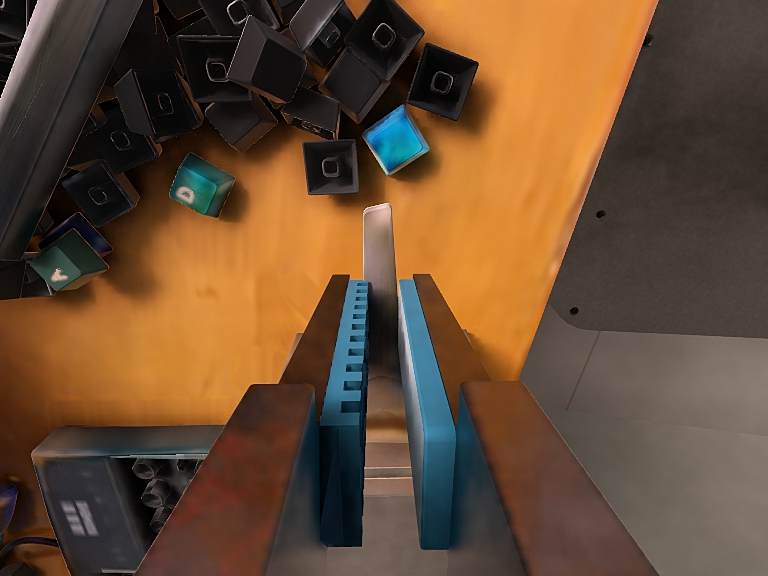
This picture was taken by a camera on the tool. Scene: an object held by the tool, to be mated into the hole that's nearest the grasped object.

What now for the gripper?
Move the object 2 mm further from the camera. Then push it straight in.
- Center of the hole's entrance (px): [385, 472]
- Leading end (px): [385, 441]
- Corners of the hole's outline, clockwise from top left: [341, 469], [428, 467], [429, 476], [340, 478]
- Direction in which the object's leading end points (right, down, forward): [0.01, 0.90, 0.43]
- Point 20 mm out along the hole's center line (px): [383, 413]
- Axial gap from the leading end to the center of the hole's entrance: 12 mm
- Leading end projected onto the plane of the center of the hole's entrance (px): [386, 477]
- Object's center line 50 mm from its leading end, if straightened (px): [378, 252]
